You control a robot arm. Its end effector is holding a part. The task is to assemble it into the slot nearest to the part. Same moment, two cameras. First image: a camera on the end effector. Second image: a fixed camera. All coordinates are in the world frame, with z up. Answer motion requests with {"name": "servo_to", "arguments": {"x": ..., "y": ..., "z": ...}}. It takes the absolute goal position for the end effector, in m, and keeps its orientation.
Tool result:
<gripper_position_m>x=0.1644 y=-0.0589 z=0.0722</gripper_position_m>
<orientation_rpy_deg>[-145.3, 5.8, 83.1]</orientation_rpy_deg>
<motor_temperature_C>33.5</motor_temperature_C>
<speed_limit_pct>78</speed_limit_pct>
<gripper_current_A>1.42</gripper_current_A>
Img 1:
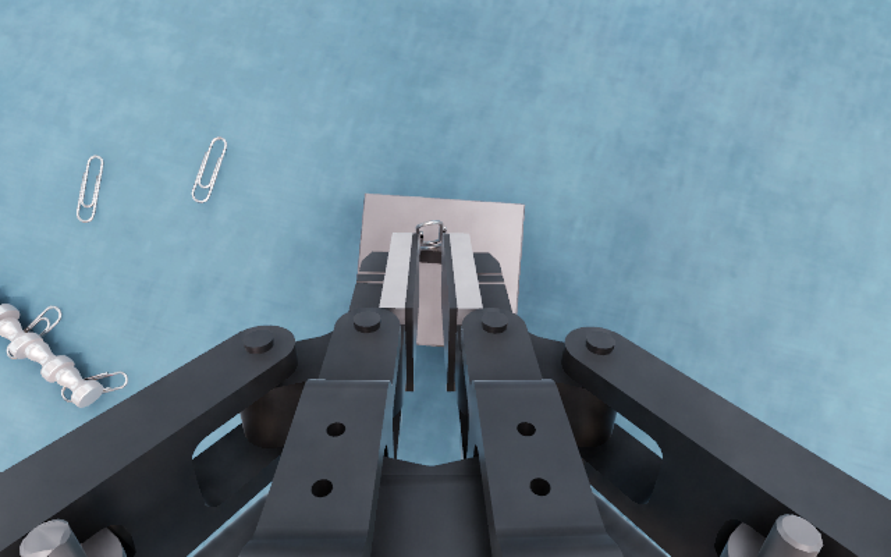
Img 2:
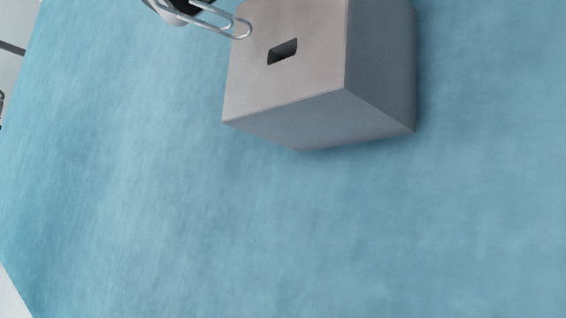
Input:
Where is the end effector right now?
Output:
x=0.1644 y=-0.0589 z=0.0722
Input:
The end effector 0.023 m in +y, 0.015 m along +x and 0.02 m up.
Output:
{"name": "servo_to", "arguments": {"x": 0.1794, "y": -0.0359, "z": 0.0922}}
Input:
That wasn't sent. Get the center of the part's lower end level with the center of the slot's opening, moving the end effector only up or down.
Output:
{"name": "servo_to", "arguments": {"x": 0.1644, "y": -0.0589, "z": 0.0595}}
